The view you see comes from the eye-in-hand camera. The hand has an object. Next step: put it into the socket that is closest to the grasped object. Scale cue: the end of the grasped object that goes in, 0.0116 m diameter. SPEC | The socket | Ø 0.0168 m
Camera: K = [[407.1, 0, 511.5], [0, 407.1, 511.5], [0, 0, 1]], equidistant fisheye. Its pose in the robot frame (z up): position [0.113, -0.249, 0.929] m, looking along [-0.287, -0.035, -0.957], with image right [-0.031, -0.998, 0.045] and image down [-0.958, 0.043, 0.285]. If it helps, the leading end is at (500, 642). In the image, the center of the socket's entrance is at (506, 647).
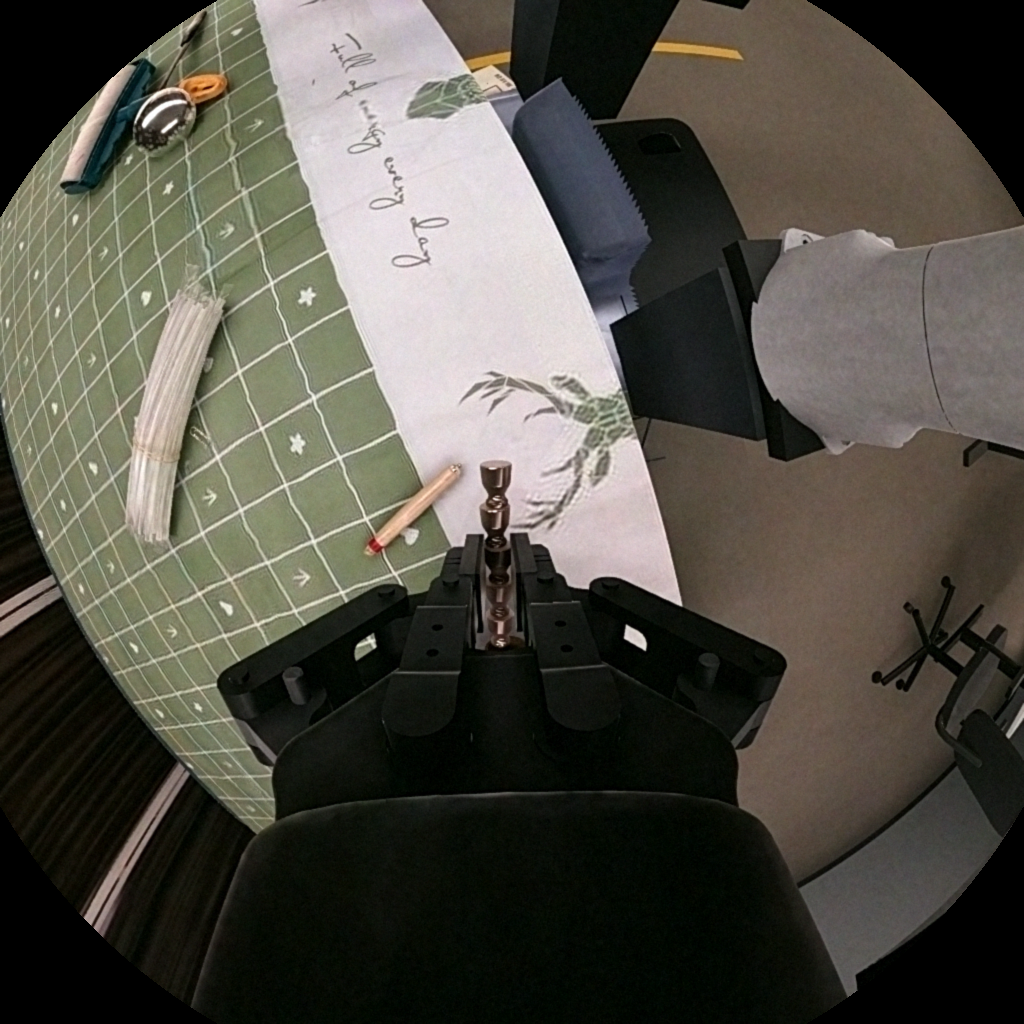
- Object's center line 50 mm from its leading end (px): (496, 539)
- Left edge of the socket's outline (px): (488, 648)
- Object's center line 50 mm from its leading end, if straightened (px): (495, 536)
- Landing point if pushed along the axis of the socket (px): (501, 652)
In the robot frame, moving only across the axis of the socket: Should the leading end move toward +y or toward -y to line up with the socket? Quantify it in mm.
-y, 2 mm
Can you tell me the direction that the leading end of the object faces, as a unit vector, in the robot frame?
[-1.00, 0.01, -0.06]
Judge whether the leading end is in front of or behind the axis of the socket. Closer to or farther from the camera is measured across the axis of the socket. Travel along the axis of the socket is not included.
In front
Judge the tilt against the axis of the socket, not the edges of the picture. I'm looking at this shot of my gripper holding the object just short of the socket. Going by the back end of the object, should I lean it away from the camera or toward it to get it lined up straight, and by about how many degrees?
Away from the camera, 3.3°
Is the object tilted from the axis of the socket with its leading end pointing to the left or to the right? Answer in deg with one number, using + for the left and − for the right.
0.7
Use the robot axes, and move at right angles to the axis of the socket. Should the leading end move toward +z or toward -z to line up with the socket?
-z
